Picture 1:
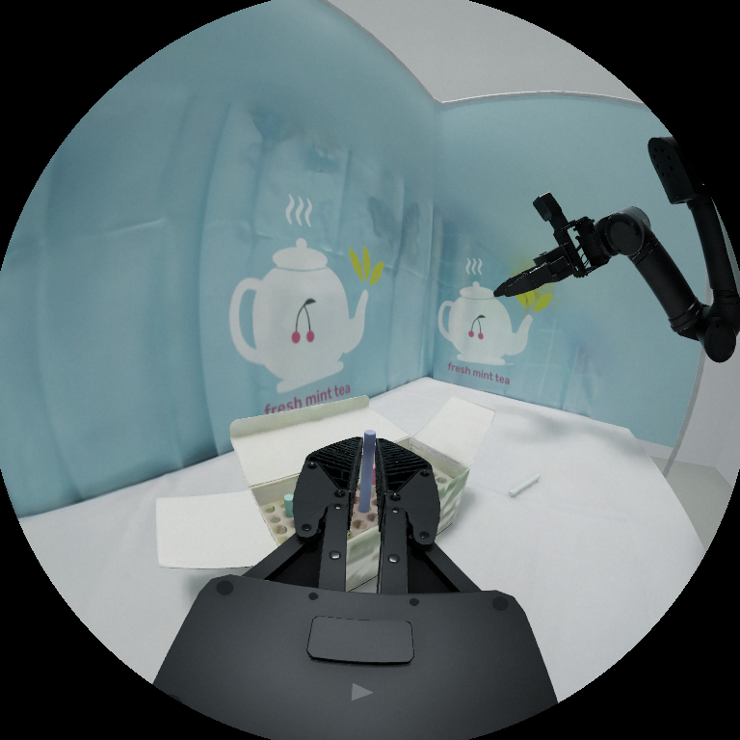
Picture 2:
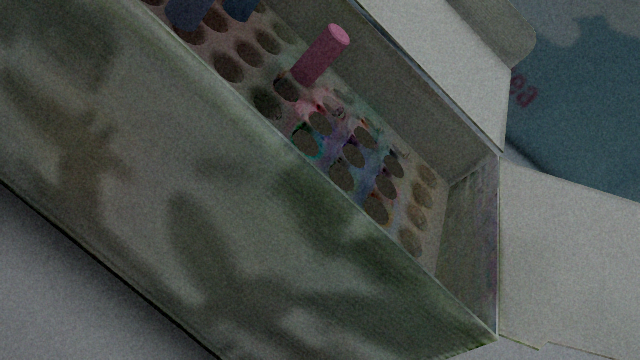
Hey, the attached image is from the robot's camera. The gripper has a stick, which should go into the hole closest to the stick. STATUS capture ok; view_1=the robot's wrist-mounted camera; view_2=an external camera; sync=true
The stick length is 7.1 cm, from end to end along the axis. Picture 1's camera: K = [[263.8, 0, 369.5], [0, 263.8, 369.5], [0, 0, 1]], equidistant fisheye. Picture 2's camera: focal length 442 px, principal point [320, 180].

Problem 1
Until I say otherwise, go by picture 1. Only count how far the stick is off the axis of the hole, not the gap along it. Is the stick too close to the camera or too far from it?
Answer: Too close
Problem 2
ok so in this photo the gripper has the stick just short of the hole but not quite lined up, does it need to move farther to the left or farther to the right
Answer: farther to the right
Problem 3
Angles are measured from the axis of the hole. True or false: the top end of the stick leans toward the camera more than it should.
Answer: False
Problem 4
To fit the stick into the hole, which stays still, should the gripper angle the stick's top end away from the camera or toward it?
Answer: Angle the top end 2 degrees toward the camera.
